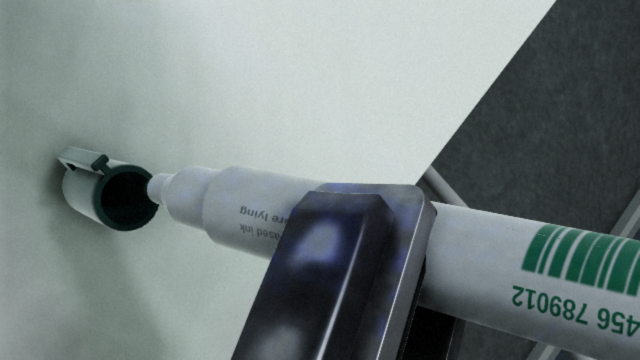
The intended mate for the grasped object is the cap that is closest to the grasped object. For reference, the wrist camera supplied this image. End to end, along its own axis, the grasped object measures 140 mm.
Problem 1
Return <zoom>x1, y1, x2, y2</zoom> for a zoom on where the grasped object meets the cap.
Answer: <zoom>60, 80, 250, 270</zoom>
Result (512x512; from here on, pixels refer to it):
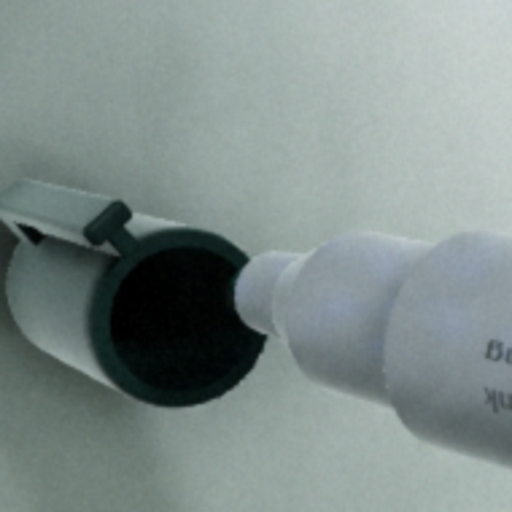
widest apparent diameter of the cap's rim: 150 px
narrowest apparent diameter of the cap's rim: 141 px
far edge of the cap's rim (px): (251, 340)
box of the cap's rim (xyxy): [109, 246, 254, 391]
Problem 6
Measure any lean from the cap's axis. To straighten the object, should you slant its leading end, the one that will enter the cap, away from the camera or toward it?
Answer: away
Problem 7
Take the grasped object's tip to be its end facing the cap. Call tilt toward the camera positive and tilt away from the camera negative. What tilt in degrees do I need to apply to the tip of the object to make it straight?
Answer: -16°
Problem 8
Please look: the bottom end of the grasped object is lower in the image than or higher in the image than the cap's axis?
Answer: higher
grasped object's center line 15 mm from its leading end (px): (347, 310)
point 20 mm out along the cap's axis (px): (257, 345)
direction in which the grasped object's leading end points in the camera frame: [-0.76, -0.14, 0.63]
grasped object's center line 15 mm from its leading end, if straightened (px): (302, 302)
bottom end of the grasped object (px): (239, 284)
